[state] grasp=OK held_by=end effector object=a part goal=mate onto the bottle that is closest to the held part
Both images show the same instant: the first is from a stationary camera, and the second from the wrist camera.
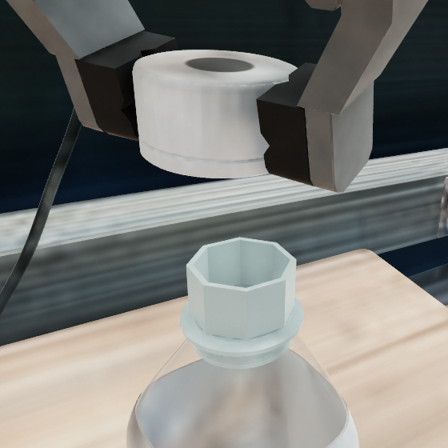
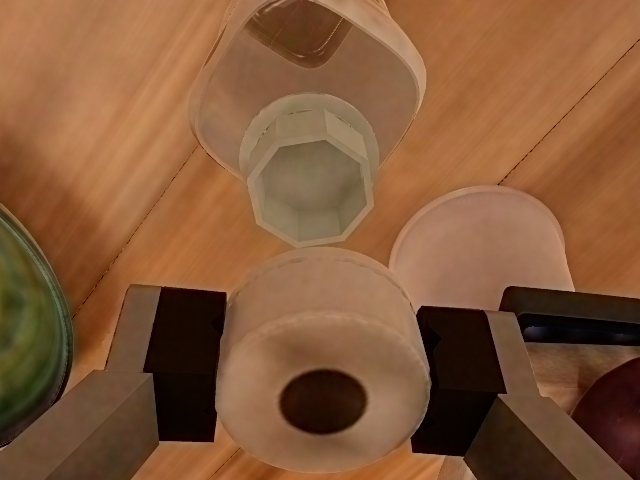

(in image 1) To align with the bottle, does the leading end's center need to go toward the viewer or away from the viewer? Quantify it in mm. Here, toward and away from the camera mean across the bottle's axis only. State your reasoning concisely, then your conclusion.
Image 1: leading end at (222, 149), bottle at (243, 261)
Image 2: leading end at (319, 326), bottle at (311, 192)
Let g be the gap along the axis, d the offset away from image 1's camera, and s the offset to the right in image 1
s ≈ -3.9 mm
In image 1 it looks 23.3 mm out along the axis: 0.86 g + 0.51 d + 0.01 s = 23.3
In image 2 it looks 22.2 mm out along the axis: 0.44 g - 0.8 d - 0.4 s = 22.2
Solving: g = 32.0 mm, d = -8.2 mm
So: Away, 8.2 mm
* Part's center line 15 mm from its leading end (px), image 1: (220, 77)
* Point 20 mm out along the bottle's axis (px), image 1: (242, 187)
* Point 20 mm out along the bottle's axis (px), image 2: (314, 243)
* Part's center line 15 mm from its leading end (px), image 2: (322, 391)
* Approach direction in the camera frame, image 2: [-0.03, -0.51, 0.86]
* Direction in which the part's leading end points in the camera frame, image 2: [-0.04, -0.51, 0.86]
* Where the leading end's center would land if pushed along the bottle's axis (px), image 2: (313, 231)
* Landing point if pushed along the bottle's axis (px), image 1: (226, 280)
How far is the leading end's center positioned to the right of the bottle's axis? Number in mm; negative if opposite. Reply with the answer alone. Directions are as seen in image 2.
0.1
